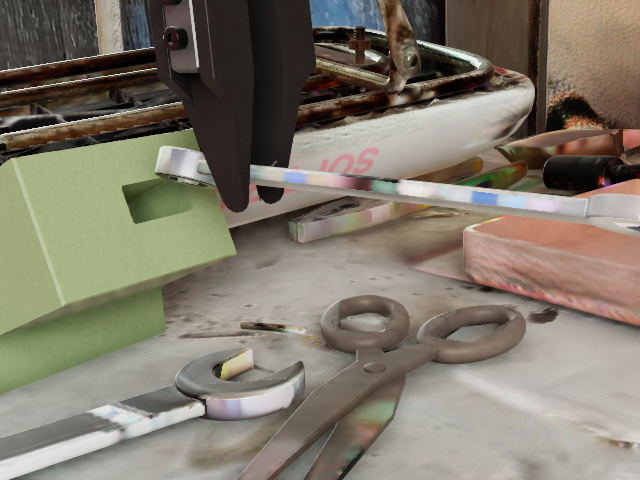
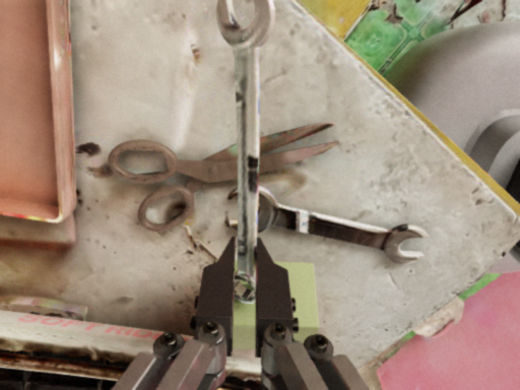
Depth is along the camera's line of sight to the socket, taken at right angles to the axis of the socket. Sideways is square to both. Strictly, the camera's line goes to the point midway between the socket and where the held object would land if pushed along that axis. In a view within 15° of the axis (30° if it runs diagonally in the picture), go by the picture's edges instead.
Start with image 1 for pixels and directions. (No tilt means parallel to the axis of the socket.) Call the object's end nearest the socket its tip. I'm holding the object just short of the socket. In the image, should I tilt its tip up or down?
Down

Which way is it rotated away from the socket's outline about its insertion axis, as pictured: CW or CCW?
CW

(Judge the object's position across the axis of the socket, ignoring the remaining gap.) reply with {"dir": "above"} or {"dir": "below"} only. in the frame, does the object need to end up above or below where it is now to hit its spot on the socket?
{"dir": "below"}

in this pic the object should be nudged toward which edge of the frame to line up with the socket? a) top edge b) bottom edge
b

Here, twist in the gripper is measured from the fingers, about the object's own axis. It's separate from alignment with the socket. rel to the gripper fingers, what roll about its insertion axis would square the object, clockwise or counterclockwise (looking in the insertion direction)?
counterclockwise
